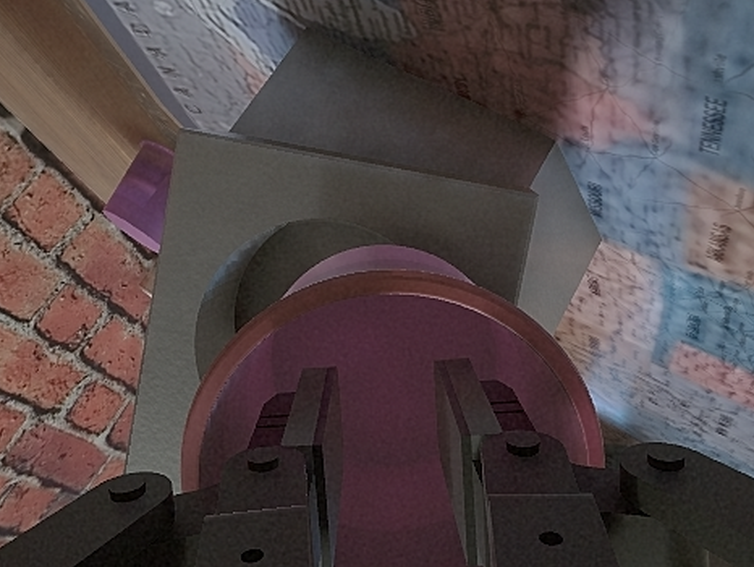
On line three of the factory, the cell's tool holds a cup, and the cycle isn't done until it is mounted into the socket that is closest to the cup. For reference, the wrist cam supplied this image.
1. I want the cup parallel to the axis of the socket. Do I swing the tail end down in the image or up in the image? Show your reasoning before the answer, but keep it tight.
Leading end at (383, 359)
50 mm back along its center line: (391, 471)
If it were straight, that would be at (346, 436)
The difference has a component of 34.3 px down in the image
At about 5.73 px/mm, that's 34.3 / 5.73 = 6.0 mm
Its tail end leans asin(6.0 / 50) = 7° that way, so its leading end points up in the image
So: up
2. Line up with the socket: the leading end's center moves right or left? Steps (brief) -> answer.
Leading end at (383, 359), socket at (320, 350)
Gap along the axis ≈ 7.9 mm
Pushed straight in, it lands at (387, 351)
Its miss has a component of 67.2 px right
Scale that way ≈ 3.98 px/mm
Offset = 67.2 / 3.98 = 16.9 mm
So: left
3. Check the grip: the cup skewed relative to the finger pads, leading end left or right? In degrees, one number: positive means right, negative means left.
0
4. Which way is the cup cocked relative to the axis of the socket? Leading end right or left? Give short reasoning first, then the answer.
Leading end at (383, 359)
50 mm back along its center line: (391, 471)
If it were straight, that would be at (346, 436)
The difference has a component of 44.5 px right
At about 5.78 px/mm, that's 44.5 / 5.78 = 7.7 mm
Its tail end leans asin(7.7 / 50) = 9° that way, so its leading end points left
So: left
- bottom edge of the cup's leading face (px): (382, 469)
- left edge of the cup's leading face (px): (264, 361)
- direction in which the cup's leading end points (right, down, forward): [0.01, -0.17, 0.99]
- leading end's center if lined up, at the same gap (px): (313, 358)
